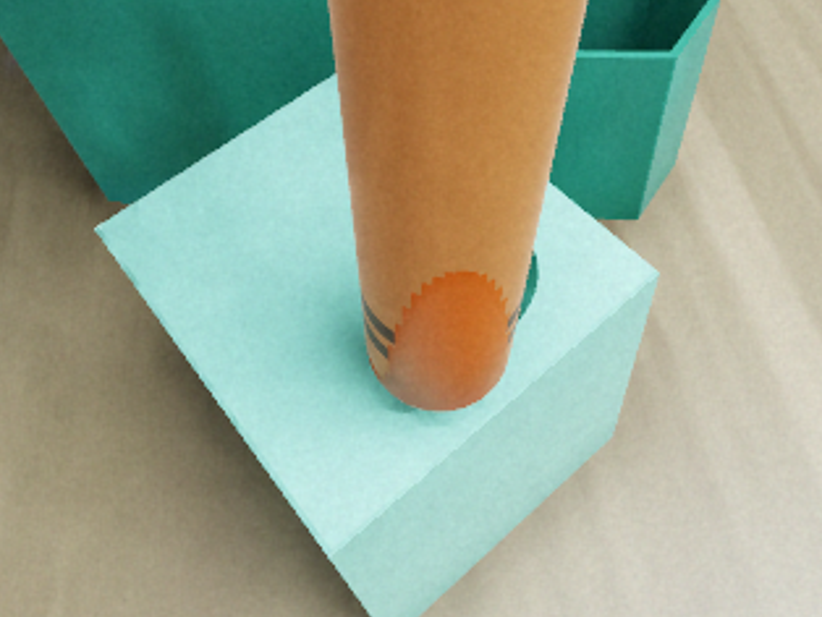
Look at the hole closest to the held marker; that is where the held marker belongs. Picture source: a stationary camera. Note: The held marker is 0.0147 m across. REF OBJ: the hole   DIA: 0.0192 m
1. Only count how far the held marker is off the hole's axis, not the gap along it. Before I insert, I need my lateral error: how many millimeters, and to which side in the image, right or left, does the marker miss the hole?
2.4 mm, left
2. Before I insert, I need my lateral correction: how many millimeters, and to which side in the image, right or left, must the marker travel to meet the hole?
2.4 mm, right
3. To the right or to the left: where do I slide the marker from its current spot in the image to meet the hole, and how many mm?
To the right, 2.4 mm
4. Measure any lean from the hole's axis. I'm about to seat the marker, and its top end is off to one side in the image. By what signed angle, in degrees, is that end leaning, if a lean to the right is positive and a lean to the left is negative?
5°
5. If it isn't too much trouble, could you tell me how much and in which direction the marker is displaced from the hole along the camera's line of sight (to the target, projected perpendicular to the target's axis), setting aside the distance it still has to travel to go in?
10.2 mm toward the camera
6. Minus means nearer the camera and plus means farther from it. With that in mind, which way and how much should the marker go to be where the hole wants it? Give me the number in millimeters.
+10.2 mm
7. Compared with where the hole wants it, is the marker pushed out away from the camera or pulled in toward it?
Pulled in
